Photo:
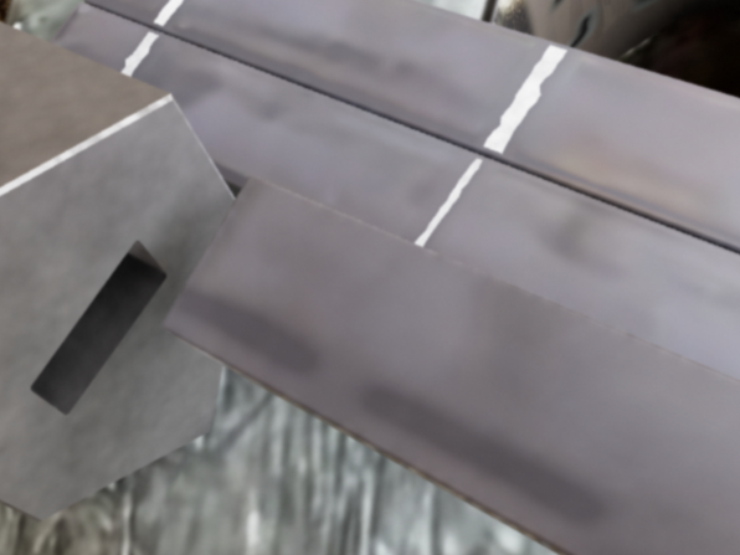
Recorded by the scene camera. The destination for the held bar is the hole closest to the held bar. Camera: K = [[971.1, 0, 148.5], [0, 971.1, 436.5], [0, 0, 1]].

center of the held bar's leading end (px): [216, 261]
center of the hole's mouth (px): [101, 330]
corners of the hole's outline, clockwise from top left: [137, 238], [168, 275], [66, 416], [28, 389]
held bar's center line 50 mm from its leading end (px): [539, 420]
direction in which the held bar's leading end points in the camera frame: [-0.72, -0.46, 0.52]
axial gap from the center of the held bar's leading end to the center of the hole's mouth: 12 mm
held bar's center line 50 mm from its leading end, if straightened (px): [533, 429]

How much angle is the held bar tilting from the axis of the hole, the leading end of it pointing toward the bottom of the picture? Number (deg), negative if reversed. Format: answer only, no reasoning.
1

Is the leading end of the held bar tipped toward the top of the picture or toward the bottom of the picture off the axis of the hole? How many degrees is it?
down, 1°

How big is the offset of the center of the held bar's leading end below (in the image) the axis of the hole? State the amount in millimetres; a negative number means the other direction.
-17

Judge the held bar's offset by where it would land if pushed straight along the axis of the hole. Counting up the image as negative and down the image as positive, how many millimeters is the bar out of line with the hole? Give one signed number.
-17 mm

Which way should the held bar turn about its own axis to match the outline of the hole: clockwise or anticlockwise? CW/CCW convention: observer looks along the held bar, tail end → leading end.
clockwise

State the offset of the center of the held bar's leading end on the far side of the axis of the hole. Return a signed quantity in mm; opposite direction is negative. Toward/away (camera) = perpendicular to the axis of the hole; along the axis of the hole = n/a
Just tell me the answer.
0
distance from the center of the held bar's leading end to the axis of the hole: 17 mm
